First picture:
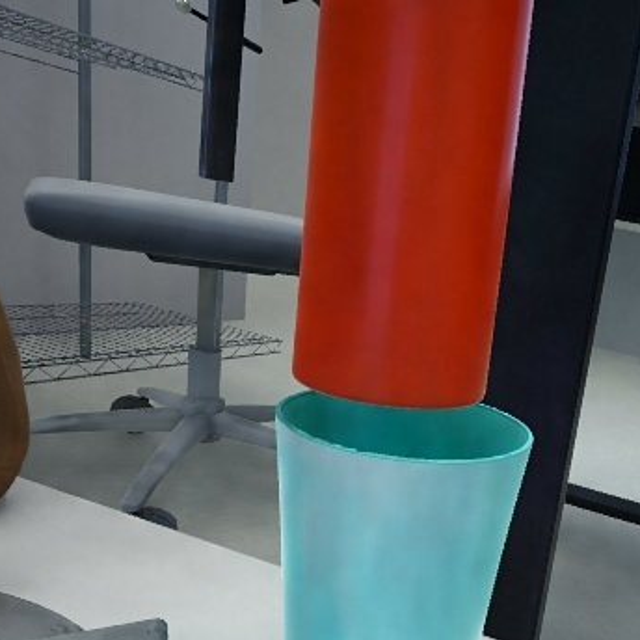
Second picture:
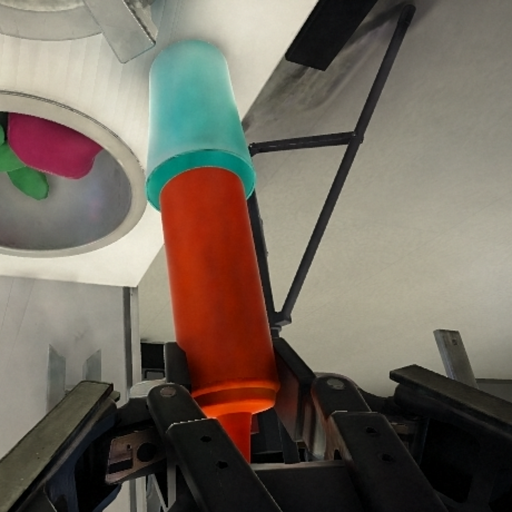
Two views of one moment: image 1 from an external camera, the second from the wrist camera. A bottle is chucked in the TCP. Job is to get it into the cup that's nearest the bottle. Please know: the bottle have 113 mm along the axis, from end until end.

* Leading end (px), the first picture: [391, 387]
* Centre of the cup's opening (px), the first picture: [411, 419]
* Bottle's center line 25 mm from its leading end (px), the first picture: [405, 255]
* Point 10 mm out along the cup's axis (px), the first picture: [417, 369]
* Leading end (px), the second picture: [201, 193]
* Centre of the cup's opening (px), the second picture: [200, 188]
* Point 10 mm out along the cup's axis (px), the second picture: [202, 208]
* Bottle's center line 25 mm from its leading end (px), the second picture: [208, 244]
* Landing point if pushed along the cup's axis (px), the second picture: [199, 182]
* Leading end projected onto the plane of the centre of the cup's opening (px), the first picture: [388, 415]
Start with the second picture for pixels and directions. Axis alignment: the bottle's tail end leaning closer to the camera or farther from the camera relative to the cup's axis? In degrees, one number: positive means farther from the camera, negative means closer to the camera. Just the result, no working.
-0.3
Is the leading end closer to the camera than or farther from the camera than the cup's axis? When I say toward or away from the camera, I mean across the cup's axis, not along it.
Closer
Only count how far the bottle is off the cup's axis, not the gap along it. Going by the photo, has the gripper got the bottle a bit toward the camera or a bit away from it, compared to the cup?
A bit toward the camera, 4.3 mm.
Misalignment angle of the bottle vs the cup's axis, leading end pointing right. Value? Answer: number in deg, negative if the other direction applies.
-1.9
